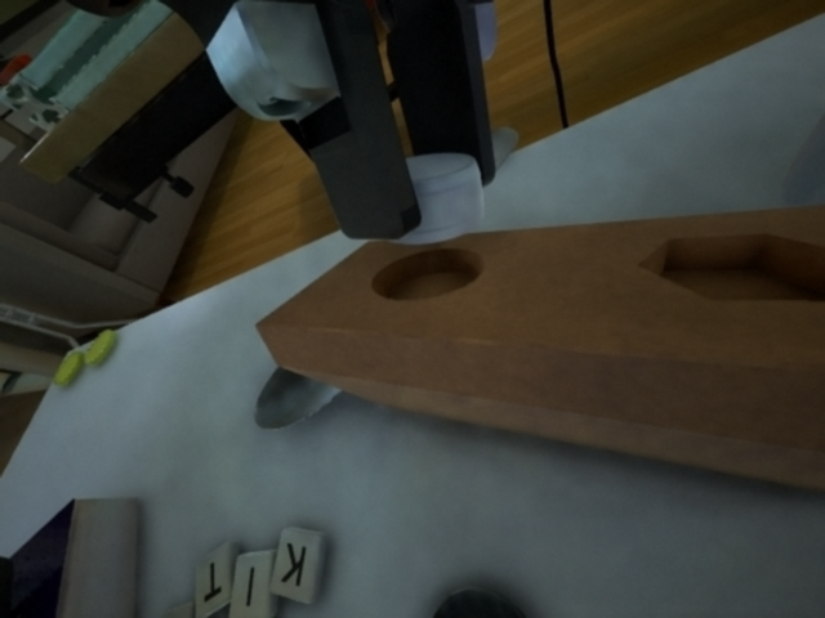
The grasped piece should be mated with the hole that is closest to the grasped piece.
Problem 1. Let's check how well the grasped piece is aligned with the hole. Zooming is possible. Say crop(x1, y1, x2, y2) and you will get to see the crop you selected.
crop(300, 120, 510, 330)
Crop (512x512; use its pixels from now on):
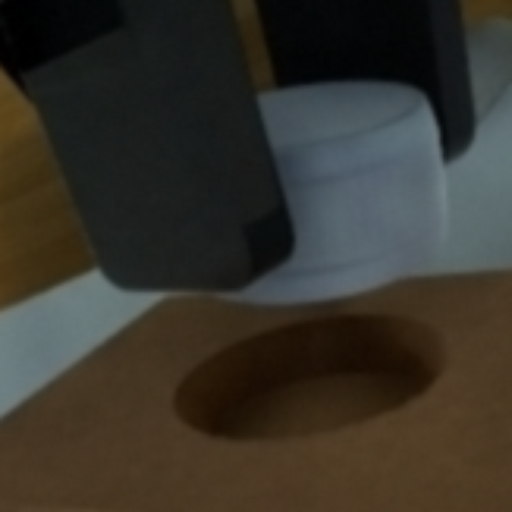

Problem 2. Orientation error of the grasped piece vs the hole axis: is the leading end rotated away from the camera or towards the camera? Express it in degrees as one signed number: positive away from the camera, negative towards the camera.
7

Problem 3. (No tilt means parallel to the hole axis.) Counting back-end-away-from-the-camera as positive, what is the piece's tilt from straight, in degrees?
-7 degrees

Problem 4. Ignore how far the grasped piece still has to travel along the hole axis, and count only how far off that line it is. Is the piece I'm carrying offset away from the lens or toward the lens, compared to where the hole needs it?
It's offset away from the lens.

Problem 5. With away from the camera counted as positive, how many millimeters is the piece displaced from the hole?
6 mm

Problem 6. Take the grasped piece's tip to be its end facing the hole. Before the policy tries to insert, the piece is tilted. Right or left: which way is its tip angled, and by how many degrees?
Left, 4 degrees
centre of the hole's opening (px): (308, 368)
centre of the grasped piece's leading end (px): (311, 243)
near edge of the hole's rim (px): (318, 433)
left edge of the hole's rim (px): (173, 397)
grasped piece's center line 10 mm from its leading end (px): (300, 146)
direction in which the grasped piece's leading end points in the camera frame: [0.15, 0.79, 0.60]
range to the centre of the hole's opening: 8.2 cm
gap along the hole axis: 12 mm
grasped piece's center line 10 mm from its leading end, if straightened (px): (293, 145)
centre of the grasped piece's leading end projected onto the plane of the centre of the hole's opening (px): (330, 344)
